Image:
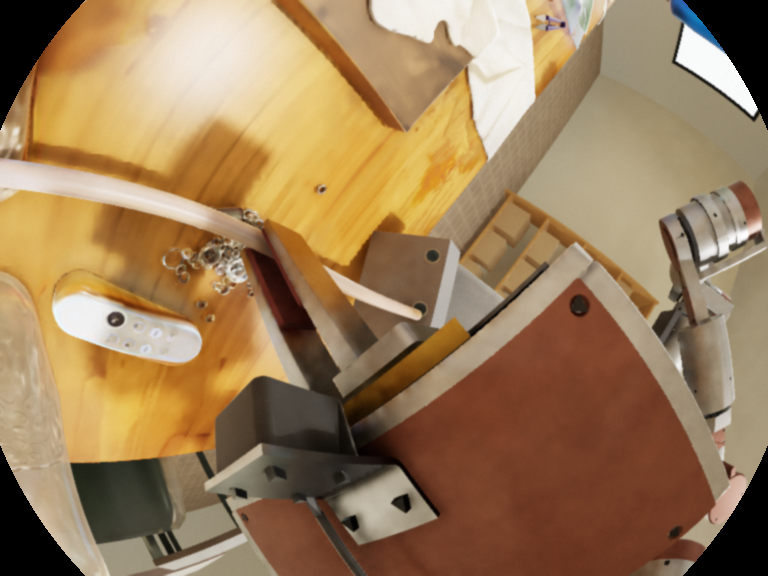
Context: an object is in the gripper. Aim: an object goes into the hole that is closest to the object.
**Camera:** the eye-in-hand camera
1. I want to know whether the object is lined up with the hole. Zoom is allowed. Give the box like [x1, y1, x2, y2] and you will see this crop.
[370, 250, 470, 350]
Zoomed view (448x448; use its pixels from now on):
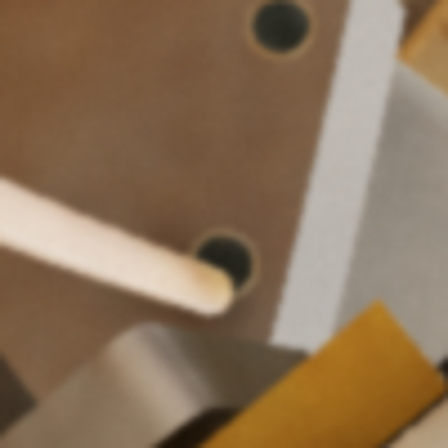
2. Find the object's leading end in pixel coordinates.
(211, 291)
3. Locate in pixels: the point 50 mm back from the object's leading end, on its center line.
(69, 240)
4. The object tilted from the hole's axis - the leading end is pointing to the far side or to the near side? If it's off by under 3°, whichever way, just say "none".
near side
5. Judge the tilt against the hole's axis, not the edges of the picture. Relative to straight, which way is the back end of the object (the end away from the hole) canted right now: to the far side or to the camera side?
Far side
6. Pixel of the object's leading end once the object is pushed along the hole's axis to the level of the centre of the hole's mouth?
(216, 293)
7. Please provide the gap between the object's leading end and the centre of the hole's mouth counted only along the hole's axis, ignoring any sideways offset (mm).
2.7 mm
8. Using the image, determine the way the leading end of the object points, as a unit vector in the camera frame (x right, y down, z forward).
[0.53, 0.24, 0.81]
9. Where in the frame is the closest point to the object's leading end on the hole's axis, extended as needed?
(218, 262)
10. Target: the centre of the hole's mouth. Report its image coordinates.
(223, 264)
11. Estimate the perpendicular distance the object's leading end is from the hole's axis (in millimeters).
5.6 mm
